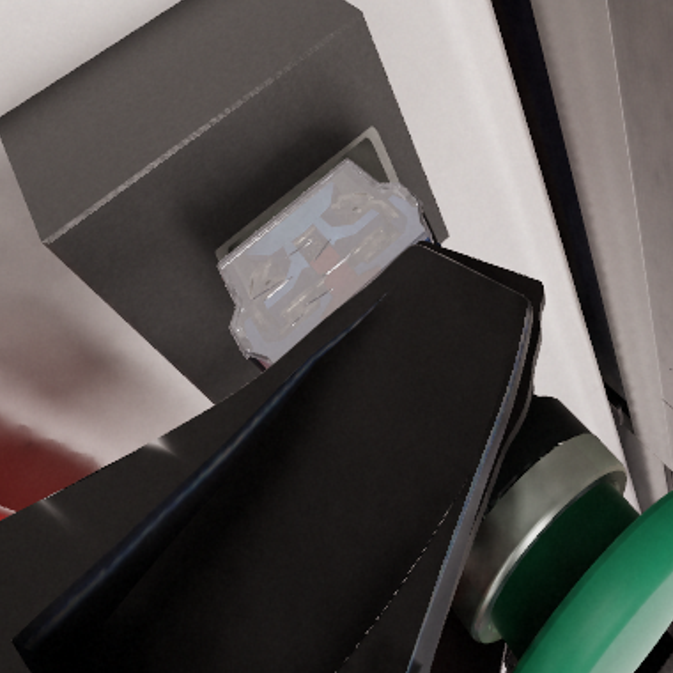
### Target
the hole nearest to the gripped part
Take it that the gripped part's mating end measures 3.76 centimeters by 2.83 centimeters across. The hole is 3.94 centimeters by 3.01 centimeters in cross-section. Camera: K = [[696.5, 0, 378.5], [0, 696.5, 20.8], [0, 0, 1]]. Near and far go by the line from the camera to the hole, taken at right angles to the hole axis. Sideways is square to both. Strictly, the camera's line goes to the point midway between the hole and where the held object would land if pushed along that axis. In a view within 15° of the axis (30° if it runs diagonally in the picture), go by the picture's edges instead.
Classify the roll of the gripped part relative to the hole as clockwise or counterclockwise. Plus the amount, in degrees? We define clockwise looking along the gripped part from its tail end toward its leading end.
2° counterclockwise
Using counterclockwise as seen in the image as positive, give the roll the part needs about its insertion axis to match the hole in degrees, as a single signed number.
-2
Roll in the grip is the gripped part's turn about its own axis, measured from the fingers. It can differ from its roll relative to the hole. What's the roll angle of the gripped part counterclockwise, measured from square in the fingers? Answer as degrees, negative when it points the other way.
6
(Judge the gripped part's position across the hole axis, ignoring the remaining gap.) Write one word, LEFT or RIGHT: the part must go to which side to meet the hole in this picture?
RIGHT
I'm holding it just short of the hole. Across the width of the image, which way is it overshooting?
To the left.
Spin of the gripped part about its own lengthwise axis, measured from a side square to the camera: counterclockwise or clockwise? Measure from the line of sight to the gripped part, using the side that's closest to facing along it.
Clockwise
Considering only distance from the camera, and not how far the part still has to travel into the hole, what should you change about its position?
Move it farther from the camera
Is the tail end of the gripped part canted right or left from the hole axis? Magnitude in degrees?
1° left
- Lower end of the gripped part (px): (311, 247)
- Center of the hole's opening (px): (322, 227)
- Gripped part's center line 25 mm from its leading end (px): (386, 341)
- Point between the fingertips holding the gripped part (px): (513, 335)
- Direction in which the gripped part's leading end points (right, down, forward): [-0.57, -0.39, 0.72]
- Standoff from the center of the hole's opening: 17.8 mm
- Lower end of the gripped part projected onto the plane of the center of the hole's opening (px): (268, 196)
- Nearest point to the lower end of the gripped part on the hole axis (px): (365, 277)
